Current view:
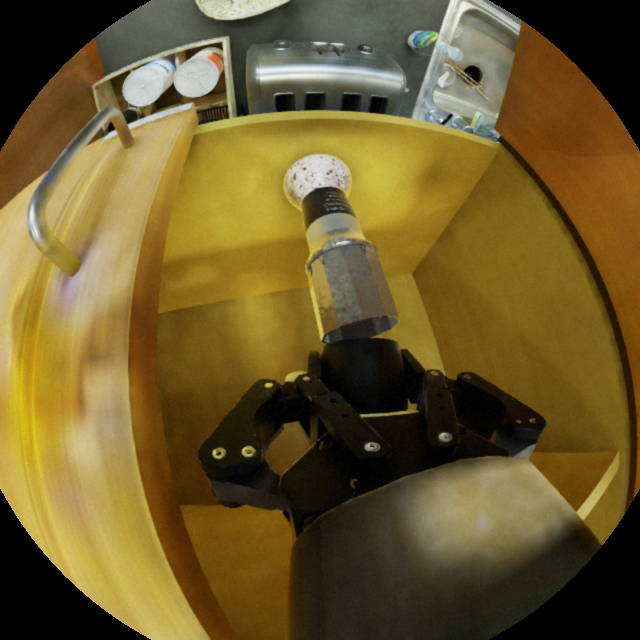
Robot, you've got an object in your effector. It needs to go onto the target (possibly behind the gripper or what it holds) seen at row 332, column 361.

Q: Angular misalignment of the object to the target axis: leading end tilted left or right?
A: right

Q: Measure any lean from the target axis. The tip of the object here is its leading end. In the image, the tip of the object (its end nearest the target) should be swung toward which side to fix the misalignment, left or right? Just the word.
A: left

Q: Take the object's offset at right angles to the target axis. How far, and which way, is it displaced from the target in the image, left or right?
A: 2.9 mm left

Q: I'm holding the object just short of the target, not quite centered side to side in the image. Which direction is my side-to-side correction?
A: Rightward.

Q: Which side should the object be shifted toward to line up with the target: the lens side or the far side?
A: the lens side

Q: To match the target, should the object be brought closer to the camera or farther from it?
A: Closer

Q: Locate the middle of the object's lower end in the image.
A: (360, 346)

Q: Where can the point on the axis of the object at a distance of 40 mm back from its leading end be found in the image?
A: (362, 407)

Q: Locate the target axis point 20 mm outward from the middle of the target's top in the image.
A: (369, 363)

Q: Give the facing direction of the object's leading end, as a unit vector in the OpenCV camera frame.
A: [-0.01, -0.95, 0.30]

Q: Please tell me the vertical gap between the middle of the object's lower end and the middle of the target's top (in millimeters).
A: 5.8 mm

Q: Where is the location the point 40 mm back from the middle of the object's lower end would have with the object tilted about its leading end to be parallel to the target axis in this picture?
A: (374, 406)

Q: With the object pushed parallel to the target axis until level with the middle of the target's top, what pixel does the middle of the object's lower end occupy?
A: (358, 338)
